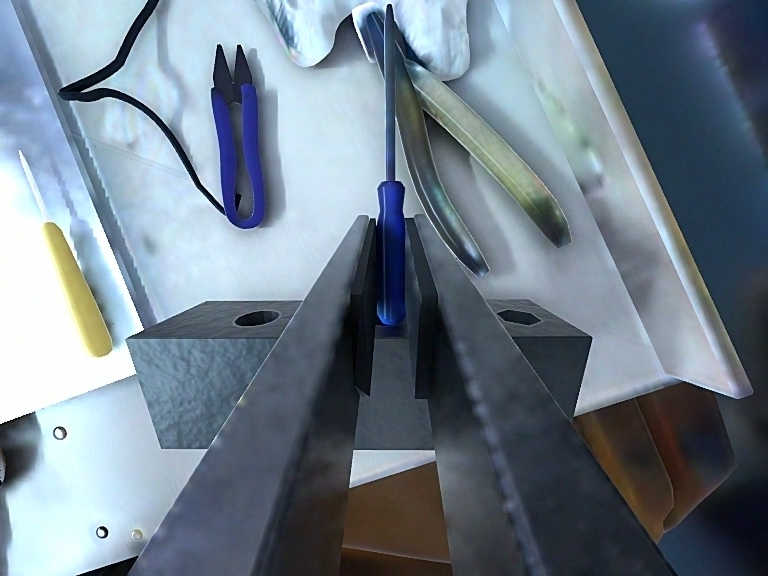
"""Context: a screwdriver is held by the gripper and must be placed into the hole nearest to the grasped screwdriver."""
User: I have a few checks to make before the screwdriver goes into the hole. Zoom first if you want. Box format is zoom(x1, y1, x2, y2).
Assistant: zoom(300, 230, 440, 370)
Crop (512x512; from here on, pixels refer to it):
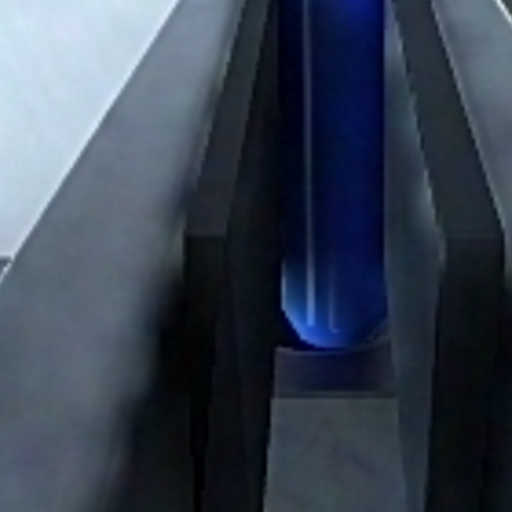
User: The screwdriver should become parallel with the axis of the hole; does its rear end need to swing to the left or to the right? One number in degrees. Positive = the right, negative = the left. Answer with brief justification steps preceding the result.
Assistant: Leading end at [336, 332]
30 mm back along its center line: [335, 48]
If it were straight, that would be at [336, 47]
The difference has a component of 1.4 px to the left
At about 10.29 px/mm, that's 1.4 / 10.29 = 0.1 mm
Its rear end leans asin(0.1 / 30) = 0° that way
Final answer: 0
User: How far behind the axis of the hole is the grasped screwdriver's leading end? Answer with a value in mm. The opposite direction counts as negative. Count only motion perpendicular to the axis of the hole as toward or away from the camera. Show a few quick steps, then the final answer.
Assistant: Leading end at [336, 332], hole at [317, 319]
Gap along the axis ≈ 0.8 mm
Pushed straight in, it lands at [336, 339]
Its miss has a component of 19.8 px toward the viewer
Scale that way ≈ 3.65 px/mm
Offset = 19.8 / 3.65 = 5.4 mm
Final answer: -5.4
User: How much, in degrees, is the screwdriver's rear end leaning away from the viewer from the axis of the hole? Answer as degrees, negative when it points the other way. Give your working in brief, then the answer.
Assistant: If it were straight, the screwdriver would be seen about 66° from end-on
It's seen about 66° from end-on
Its rear end leans 66 - 66 = 0°
Final answer: 0
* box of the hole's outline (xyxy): [243, 293, 392, 350]
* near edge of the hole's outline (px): [317, 351]
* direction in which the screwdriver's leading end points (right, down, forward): [0.01, 0.96, 0.29]
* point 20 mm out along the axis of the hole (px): [316, 145]
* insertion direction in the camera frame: [0.01, 0.96, 0.28]
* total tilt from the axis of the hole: 1 deg
